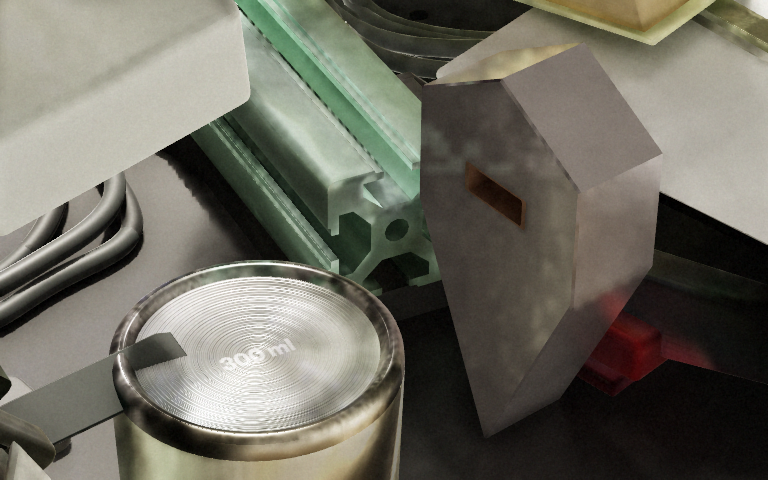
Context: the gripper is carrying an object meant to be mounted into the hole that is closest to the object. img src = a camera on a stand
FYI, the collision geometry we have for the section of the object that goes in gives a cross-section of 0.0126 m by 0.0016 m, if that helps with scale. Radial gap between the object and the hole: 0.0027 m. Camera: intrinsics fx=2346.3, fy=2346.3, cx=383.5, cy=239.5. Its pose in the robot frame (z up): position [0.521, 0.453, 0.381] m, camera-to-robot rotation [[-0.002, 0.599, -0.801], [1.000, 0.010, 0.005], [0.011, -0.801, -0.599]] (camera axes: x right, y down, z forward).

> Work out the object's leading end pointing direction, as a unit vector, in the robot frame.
[-0.63, 0.78, 0.03]
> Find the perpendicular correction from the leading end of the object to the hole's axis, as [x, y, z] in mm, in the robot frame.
[1.8, 1.5, 4.4]
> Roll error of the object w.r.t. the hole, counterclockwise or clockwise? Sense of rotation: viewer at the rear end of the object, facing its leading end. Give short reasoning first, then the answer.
Across its leading end, its midline runs from (168, 330) to (198, 371)
Matched to the hole, that would run from (168, 337) to (199, 364)
So it's rolled about 23° clockwise
So: clockwise
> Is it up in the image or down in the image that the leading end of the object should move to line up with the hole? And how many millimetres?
up, 1.5 mm
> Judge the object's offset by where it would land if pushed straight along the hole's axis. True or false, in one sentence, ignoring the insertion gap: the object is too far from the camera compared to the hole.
True, it is too far from the camera.
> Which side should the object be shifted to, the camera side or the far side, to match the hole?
The camera side, 4.7 mm.
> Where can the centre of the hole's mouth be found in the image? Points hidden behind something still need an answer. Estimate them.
(494, 195)
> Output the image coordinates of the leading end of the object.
(183, 351)
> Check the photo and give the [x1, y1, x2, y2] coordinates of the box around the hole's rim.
[468, 164, 522, 226]
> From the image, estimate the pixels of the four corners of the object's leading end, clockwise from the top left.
(169, 329), (198, 370), (197, 373), (168, 332)
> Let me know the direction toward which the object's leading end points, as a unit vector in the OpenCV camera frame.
[0.78, -0.39, 0.49]
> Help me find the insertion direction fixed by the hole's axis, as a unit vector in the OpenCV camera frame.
[0.78, -0.37, 0.51]
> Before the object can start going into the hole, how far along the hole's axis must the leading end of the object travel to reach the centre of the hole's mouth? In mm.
83.6 mm
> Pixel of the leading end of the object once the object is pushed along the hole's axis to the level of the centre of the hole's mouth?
(487, 206)
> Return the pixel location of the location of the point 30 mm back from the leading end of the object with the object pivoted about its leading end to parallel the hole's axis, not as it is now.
(61, 409)
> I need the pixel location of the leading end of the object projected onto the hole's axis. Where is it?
(189, 340)
